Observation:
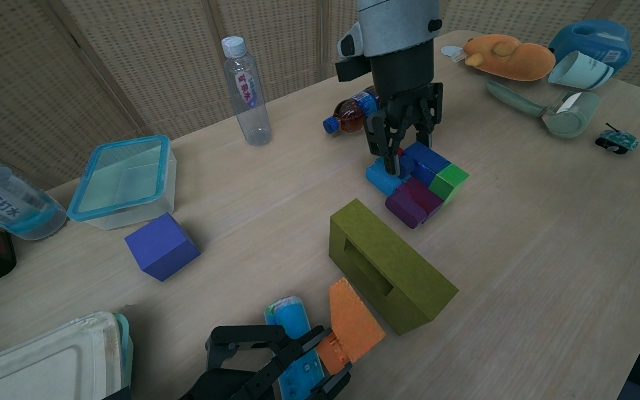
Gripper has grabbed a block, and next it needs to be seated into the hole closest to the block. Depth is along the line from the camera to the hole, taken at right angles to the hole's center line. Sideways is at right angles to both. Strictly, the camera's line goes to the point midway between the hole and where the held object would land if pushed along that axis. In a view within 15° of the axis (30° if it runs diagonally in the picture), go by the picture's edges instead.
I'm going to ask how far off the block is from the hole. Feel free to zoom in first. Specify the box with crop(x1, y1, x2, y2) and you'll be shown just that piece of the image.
crop(270, 210, 430, 370)
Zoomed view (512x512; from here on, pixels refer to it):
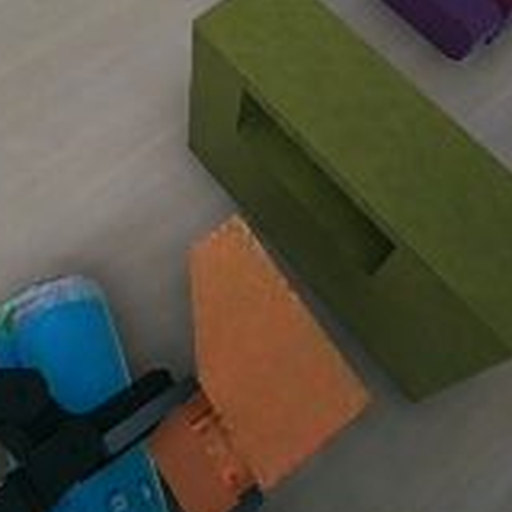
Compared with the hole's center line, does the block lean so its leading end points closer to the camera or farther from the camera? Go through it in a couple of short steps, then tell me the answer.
If it were straight, the block would be seen about 76° from end-on
It's seen about 83° from end-on
Its rear end leans 83 - 76 = 7° farther from the camera, so its leading end points closer to the camera
So: closer
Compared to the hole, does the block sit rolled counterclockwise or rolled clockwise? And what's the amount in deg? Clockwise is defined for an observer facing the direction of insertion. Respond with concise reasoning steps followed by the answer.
Across its leading end, its midline runs from (235, 219) to (363, 397)
Matched to the hole, that would run from (235, 221) to (365, 397)
So it's rolled about 6° clockwise
So: clockwise, 6°
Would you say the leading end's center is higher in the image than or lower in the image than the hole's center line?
lower
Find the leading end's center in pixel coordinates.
(296, 303)
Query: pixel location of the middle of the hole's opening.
(306, 182)
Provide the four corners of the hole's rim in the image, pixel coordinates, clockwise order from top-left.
(243, 87), (396, 246), (370, 278), (235, 132)
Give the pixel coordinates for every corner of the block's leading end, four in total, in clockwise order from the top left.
(236, 211), (374, 399), (354, 394), (233, 227)
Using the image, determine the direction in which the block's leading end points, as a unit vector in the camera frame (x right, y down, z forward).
[0.82, -0.53, 0.22]
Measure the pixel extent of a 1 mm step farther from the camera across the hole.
1.1
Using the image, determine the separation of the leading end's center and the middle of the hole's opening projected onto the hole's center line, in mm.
26.6 mm
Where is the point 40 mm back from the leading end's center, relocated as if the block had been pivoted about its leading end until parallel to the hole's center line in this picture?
(196, 397)
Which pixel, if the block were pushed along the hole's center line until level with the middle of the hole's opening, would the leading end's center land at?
(355, 247)
